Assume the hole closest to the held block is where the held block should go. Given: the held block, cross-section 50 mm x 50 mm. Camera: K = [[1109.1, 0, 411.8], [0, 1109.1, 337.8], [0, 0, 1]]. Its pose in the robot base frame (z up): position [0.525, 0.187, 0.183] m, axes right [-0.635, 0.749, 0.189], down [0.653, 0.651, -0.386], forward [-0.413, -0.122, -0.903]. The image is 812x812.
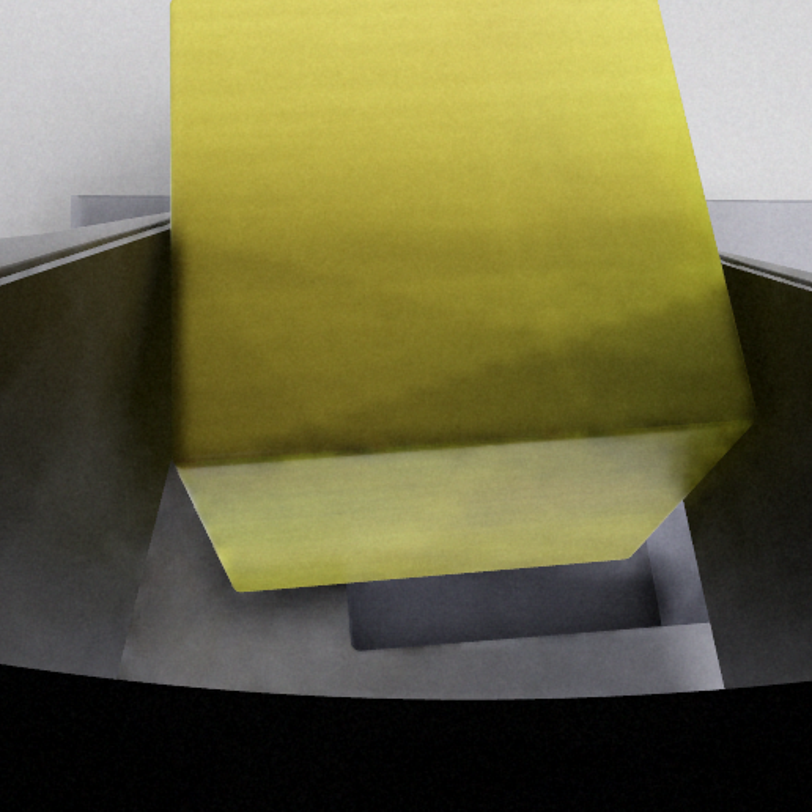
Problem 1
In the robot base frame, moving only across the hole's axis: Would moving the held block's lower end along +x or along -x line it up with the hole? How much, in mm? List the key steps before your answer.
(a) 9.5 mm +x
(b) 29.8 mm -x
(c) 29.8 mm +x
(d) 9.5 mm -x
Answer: Move right ≈ 17.7 mm, along [-0.65, 0.76, 0.00]
Move down in the image ≈ 2.6 mm, along [0.76, 0.65, 0.00]
x: 17.7 × -0.65 + 2.6 × 0.76 = -9.5 mm
Final answer: d
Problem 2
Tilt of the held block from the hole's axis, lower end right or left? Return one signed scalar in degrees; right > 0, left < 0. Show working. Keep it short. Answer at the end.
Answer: Lower end at [416, 391]
50 mm back along its center line: [441, 188]
If it were straight, that would be at [519, 206]
The difference has a component of 77.1 px left
At about 10.5 px/mm, that's 77.1 / 10.5 = 7.3 mm
Its top leans asin(7.3 / 50) = 8° that way, so its lower end points right
Final answer: 8
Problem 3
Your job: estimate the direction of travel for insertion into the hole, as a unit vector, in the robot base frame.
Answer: [0.00, 0.00, -1.00]
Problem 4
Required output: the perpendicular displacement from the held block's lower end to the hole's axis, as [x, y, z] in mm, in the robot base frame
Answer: [-9.5, 15.2, 0.0]
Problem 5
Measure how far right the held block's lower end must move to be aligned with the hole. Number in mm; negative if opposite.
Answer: 17.7
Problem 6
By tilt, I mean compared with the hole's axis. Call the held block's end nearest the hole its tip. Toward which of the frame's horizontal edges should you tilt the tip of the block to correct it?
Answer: Toward the top edge
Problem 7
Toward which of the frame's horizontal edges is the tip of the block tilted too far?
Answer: Toward the bottom edge
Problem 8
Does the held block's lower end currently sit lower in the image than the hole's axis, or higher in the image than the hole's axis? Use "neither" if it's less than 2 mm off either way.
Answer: higher
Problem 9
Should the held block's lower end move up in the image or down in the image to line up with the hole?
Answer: down
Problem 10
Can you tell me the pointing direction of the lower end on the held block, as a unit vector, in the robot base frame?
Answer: [-0.07, 0.13, -0.99]
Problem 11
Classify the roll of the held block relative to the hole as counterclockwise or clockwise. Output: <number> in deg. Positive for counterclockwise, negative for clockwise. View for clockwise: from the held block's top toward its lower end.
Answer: -1
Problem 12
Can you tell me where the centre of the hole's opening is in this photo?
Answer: [529, 434]
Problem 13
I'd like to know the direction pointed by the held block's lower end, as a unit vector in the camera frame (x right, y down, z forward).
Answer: [-0.04, 0.42, 0.91]
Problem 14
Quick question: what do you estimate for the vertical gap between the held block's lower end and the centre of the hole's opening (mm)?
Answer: 7.2
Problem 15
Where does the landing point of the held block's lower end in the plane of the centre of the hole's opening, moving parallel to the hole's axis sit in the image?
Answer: [406, 409]
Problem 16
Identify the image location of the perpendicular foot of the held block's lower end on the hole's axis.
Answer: [544, 418]
